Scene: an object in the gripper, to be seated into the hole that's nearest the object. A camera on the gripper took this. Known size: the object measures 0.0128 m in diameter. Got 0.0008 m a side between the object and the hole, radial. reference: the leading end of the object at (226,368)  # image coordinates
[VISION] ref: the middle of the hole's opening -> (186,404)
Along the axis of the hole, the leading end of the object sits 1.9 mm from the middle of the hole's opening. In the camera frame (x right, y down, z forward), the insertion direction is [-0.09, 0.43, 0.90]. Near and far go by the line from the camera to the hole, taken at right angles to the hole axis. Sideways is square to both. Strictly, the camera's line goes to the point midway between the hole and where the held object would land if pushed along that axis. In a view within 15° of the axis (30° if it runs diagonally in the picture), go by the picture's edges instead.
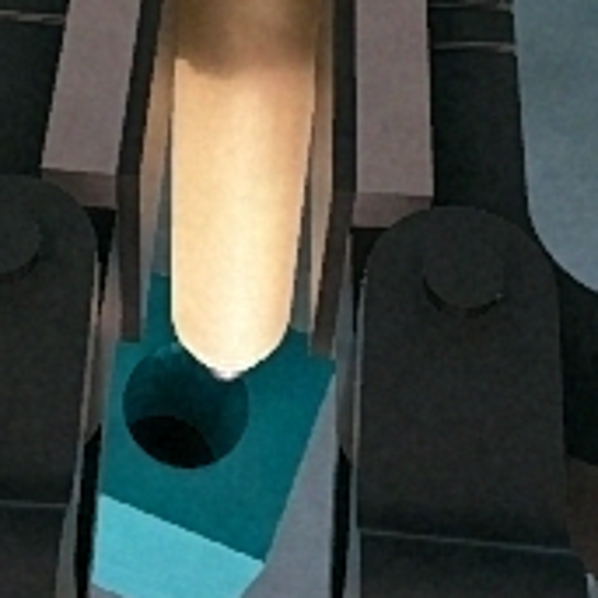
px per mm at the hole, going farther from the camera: 8.7
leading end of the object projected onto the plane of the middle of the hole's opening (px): (224,372)
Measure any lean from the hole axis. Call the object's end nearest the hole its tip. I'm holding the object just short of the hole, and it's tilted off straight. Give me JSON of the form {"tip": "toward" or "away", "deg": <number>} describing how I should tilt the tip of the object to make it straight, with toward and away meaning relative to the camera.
{"tip": "away", "deg": 10.6}
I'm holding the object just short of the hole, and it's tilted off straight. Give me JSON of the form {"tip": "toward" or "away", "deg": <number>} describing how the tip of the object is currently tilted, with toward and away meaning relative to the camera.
{"tip": "toward", "deg": 10.6}
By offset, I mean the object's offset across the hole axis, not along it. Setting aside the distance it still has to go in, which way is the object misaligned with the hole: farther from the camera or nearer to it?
Farther
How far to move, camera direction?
5.2 mm toward the camera.
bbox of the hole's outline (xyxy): [122, 342, 249, 468]
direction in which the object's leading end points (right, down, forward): [0.00, 0.63, 0.78]
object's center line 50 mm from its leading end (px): (243,99)
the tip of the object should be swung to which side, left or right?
left
